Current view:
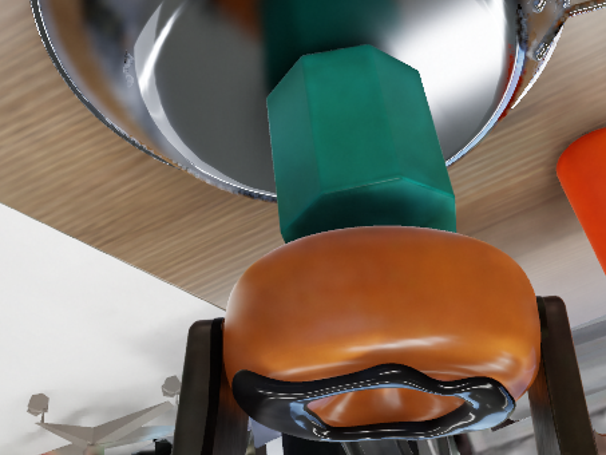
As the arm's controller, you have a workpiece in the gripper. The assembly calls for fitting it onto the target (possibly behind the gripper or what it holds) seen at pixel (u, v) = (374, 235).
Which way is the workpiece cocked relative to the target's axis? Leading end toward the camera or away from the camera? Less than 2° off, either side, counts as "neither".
neither
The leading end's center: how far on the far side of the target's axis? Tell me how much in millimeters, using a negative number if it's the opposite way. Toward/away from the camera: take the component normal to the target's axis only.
0
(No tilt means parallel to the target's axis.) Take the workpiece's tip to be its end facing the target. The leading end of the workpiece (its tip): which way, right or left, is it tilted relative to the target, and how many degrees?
Right, 8°
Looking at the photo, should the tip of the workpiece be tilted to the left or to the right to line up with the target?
To the left.
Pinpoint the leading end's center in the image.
(383, 286)
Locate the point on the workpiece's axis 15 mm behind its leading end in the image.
(386, 353)
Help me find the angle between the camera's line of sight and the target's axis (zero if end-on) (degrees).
57
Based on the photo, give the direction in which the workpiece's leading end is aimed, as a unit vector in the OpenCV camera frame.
[-0.10, -0.84, 0.53]
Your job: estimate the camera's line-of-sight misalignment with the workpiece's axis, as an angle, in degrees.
63
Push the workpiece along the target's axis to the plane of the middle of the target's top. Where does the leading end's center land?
(373, 236)
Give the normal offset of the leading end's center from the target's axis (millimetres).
0
